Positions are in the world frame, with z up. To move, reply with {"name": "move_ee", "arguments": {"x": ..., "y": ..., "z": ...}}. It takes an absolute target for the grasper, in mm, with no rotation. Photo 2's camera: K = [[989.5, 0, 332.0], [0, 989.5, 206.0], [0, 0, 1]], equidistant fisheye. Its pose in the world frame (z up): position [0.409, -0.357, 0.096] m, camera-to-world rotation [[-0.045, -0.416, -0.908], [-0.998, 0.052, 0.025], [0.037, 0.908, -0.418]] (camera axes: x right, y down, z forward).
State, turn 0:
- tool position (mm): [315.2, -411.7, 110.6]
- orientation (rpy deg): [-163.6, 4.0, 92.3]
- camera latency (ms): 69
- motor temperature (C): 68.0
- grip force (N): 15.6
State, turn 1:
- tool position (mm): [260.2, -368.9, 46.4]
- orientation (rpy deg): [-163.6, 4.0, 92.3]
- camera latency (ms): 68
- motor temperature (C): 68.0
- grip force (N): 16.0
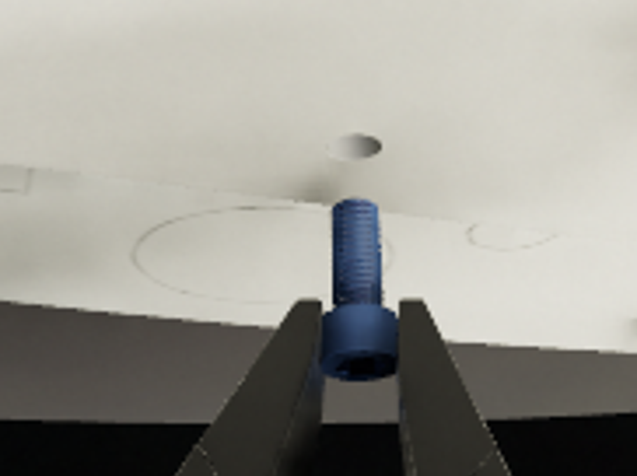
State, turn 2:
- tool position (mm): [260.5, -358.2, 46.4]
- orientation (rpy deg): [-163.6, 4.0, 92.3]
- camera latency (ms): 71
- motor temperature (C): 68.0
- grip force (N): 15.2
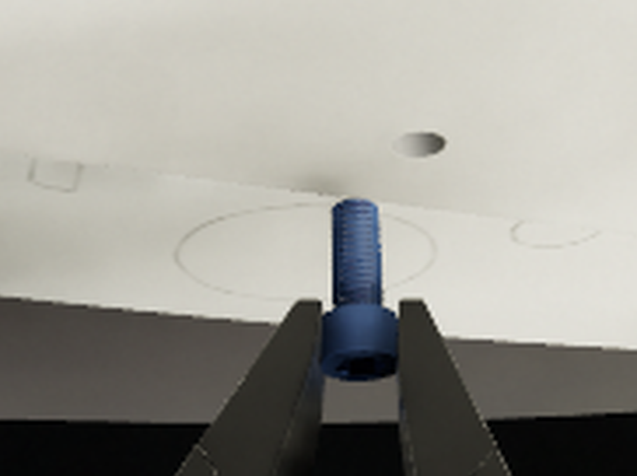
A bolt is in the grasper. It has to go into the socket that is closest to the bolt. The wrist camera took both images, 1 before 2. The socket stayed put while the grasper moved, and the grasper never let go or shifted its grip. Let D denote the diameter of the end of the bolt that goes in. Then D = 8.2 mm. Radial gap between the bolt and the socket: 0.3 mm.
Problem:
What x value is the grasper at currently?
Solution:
260.5

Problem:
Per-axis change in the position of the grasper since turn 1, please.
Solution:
[0.3, 10.7, 0.0]

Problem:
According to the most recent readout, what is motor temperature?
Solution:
68.0 C

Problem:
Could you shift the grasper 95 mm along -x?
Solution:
{"name": "move_ee", "arguments": {"x": 165.5, "y": -358.2, "z": 46.4}}
